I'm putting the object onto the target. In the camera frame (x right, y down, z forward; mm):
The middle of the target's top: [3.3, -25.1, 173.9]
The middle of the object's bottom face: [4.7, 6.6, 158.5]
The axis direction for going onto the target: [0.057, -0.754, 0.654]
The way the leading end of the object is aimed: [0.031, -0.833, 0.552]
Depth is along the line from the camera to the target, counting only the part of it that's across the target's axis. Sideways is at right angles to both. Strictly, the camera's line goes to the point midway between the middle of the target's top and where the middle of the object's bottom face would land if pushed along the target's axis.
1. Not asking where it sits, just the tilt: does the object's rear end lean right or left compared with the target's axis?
right
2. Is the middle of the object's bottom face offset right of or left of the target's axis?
right
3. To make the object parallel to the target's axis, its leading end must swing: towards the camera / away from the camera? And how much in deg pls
away, 7 degrees
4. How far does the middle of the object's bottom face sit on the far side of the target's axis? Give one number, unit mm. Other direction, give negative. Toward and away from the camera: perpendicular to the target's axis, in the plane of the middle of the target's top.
9
